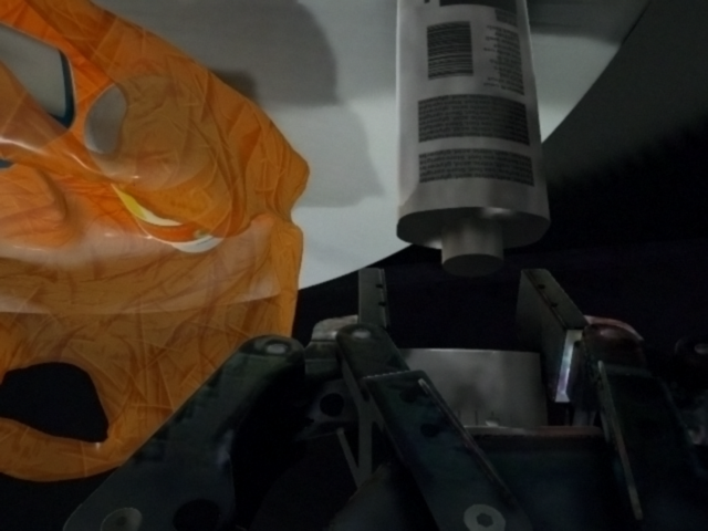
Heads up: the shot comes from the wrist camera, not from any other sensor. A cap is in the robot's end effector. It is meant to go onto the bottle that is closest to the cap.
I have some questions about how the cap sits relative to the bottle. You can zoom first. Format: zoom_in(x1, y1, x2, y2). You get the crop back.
zoom_in(330, 210, 620, 500)
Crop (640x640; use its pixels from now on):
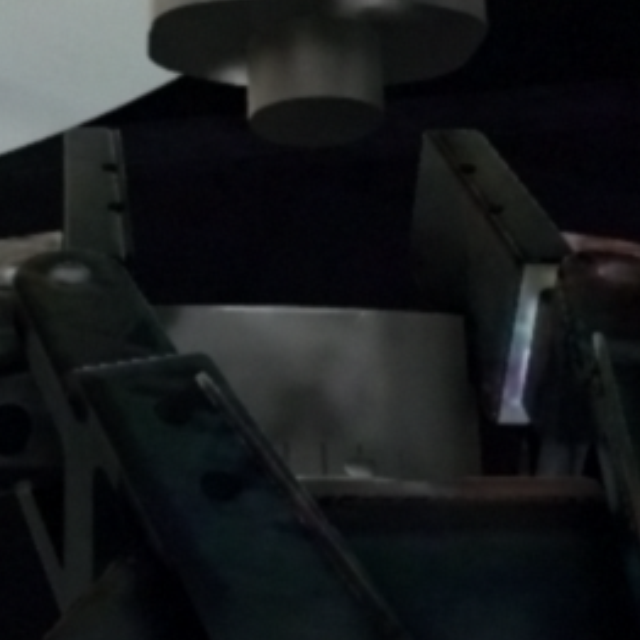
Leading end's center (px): x=279, y=318
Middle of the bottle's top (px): x=316, y=122
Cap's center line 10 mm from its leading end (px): x=281, y=398
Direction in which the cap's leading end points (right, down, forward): [0.02, -0.96, 0.26]
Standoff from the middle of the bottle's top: 26.9 mm
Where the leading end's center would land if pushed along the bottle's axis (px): x=272, y=123
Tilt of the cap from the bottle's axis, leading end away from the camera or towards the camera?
Towards
